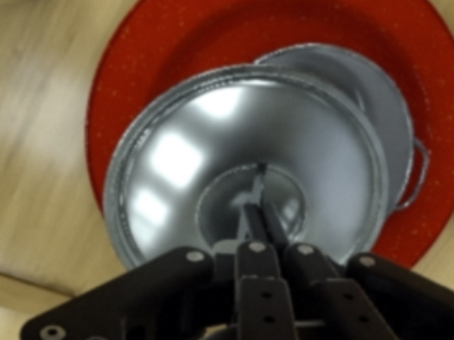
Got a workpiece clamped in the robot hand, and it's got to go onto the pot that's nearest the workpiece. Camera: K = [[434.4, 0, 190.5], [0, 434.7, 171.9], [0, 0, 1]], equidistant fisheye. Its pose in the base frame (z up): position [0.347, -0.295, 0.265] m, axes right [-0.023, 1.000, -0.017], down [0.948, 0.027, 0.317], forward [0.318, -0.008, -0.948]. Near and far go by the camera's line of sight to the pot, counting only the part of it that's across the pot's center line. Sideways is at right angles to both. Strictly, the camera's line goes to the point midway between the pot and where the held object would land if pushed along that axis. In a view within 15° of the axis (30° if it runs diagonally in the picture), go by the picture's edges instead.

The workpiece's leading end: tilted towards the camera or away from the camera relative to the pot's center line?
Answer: Towards

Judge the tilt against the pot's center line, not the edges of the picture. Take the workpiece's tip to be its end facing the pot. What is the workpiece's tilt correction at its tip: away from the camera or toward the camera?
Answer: The tip needs 6° away from the camera.

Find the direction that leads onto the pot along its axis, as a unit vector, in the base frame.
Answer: [0.00, 0.00, -1.00]

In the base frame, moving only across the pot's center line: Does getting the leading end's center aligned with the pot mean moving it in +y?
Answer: Yes

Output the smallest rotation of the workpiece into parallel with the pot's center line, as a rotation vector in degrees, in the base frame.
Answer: [1, -6, 0]

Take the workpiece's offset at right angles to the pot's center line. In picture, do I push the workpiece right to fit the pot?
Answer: Yes

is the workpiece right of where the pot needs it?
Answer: no

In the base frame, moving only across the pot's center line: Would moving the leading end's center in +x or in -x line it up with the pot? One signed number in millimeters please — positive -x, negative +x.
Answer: +7.9

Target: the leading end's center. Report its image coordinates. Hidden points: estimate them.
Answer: (250, 206)

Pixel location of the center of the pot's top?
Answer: (313, 160)

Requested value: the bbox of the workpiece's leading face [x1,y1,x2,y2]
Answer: [117, 74, 374, 305]

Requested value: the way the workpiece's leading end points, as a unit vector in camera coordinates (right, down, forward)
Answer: [-0.01, -0.41, 0.91]

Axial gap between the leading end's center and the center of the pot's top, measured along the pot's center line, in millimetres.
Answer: 45.5 mm

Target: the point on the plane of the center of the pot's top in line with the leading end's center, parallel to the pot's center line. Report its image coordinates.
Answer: (240, 172)

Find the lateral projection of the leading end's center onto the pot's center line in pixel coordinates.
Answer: (339, 190)

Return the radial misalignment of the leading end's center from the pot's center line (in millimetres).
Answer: 39.4 mm
